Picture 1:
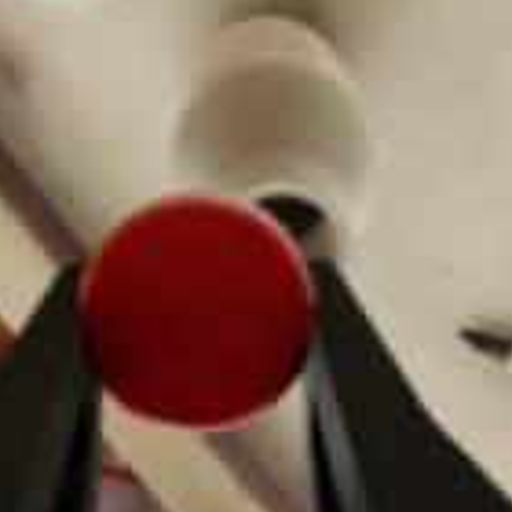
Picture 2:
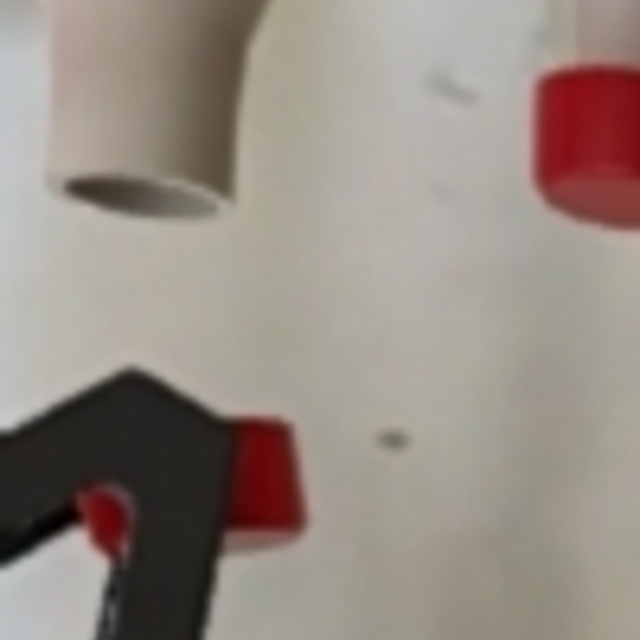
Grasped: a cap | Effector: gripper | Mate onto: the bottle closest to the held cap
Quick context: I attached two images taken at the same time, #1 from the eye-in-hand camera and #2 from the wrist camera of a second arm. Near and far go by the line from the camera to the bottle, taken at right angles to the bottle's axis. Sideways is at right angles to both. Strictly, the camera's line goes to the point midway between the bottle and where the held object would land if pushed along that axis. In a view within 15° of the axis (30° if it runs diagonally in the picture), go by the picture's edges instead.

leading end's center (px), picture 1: [198, 299]
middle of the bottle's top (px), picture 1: [281, 252]
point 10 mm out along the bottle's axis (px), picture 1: [283, 275]
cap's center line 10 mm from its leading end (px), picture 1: [197, 313]
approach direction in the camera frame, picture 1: [0.08, -0.21, 0.97]
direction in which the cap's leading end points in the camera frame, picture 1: [0.05, 0.01, 1.00]
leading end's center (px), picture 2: [182, 435]
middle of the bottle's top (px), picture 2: [140, 197]
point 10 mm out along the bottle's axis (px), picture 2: [136, 272]
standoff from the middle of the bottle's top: 0.0331 m
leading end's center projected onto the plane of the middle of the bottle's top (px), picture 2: [196, 183]
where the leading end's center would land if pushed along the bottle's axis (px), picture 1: [210, 217]
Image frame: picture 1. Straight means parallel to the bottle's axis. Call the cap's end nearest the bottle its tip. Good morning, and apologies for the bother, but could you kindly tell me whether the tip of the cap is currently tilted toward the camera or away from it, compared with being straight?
Away
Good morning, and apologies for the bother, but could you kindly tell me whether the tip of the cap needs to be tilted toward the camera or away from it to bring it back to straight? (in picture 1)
Toward
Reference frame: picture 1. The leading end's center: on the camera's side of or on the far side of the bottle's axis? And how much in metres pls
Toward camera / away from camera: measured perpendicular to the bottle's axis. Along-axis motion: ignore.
camera's side, 0.0049 m
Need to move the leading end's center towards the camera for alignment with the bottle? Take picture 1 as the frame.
no
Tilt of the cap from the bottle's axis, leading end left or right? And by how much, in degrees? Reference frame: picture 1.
left, 2°
